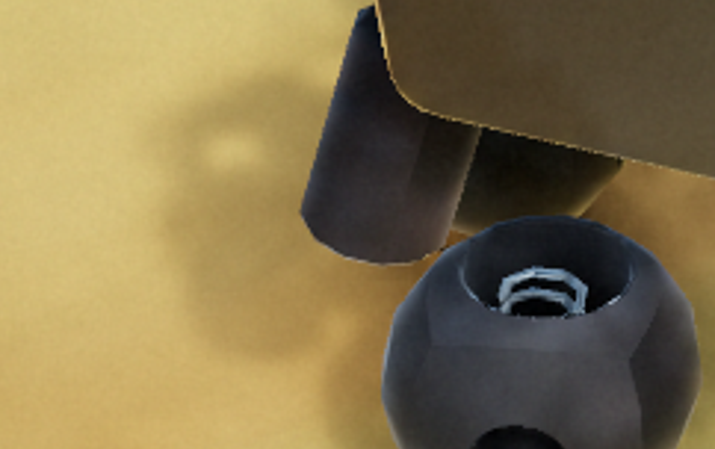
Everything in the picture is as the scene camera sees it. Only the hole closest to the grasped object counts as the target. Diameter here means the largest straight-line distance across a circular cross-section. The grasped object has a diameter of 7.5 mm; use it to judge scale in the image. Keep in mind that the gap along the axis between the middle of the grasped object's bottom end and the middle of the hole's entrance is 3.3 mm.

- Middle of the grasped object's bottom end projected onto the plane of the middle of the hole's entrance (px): (374, 276)

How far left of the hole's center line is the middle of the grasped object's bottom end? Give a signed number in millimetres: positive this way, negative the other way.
+9.2

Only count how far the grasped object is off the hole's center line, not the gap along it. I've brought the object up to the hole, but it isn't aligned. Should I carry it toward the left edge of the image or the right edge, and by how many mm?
The right edge, 9.2 mm
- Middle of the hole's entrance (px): (548, 266)
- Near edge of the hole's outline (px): (551, 315)

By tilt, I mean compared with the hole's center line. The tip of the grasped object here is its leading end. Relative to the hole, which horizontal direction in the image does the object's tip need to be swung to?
Right
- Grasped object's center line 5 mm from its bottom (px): (396, 151)
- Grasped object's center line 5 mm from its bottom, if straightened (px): (372, 148)
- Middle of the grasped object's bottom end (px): (373, 226)
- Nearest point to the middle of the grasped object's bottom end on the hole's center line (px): (550, 218)
